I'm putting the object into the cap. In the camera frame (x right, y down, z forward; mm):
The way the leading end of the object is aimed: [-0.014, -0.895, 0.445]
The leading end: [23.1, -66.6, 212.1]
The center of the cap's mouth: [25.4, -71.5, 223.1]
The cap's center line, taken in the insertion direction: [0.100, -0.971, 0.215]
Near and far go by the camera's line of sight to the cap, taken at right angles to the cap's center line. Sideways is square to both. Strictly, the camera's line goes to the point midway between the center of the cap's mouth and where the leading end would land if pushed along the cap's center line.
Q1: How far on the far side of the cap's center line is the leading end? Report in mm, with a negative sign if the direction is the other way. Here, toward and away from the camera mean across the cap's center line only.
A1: -10

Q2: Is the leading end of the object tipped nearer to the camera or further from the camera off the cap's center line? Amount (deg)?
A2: Further, 13.6°

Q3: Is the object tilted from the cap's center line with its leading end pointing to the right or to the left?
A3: Left

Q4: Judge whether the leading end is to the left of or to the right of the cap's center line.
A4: Left
